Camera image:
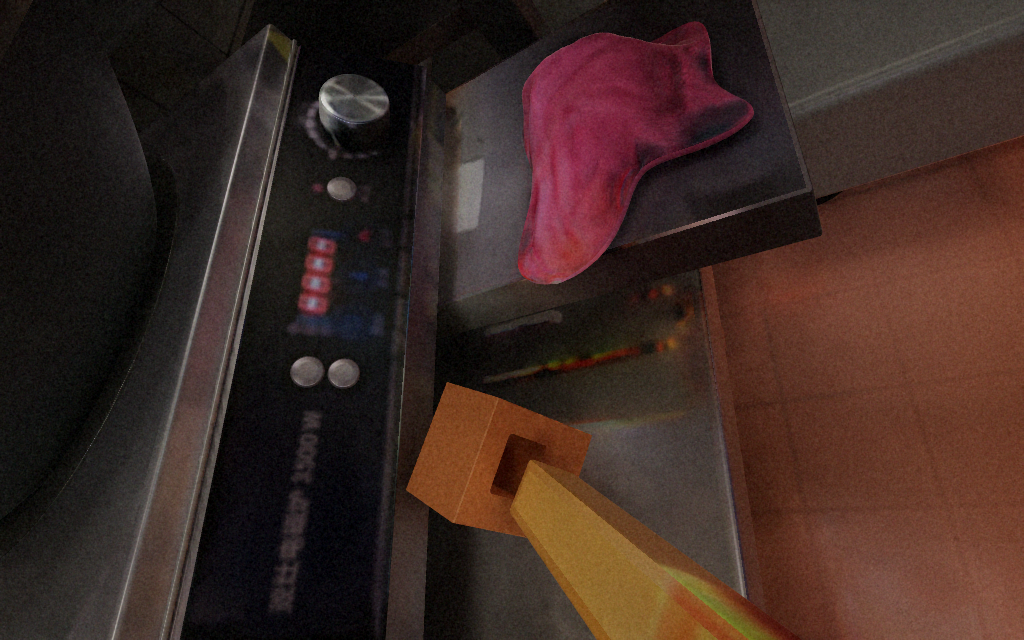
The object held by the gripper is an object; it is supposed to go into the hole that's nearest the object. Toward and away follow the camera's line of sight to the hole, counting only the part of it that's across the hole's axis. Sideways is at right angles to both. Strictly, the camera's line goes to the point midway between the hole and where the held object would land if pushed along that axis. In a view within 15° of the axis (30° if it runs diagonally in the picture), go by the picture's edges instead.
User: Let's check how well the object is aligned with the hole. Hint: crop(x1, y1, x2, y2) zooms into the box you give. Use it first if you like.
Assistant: crop(420, 310, 740, 630)
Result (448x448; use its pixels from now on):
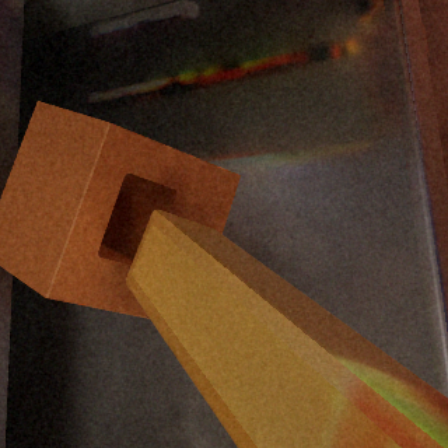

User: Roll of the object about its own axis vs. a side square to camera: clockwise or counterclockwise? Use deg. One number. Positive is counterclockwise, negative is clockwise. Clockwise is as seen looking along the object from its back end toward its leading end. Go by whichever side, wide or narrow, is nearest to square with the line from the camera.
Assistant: 24

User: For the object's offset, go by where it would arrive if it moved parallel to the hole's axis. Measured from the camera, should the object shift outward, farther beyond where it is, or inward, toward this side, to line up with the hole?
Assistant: Inward

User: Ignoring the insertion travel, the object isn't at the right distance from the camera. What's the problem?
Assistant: It's too far from the camera.

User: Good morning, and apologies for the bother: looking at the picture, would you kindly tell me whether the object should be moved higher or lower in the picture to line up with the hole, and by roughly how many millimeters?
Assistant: Higher, by 5.2 mm

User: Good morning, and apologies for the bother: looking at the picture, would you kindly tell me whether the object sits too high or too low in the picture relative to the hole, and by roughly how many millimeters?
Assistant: Too low, by 5.2 mm

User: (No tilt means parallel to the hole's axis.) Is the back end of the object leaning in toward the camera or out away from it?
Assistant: toward

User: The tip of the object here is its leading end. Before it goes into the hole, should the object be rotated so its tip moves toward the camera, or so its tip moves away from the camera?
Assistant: It should be rotated so its tip moves toward the camera.

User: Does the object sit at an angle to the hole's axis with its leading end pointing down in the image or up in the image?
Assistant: Up

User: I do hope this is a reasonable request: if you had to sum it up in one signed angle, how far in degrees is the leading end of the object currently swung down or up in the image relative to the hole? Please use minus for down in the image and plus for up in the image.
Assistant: +8°

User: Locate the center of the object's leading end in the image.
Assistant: (170, 255)

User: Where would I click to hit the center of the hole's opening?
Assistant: (138, 222)

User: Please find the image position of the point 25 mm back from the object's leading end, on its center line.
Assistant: (198, 284)

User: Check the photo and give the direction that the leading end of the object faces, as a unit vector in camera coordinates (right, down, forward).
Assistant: [-0.27, -0.01, 0.96]

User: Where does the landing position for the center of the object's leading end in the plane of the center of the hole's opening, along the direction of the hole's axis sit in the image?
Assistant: (145, 243)

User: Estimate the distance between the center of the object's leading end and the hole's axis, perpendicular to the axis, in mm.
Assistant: 8.1
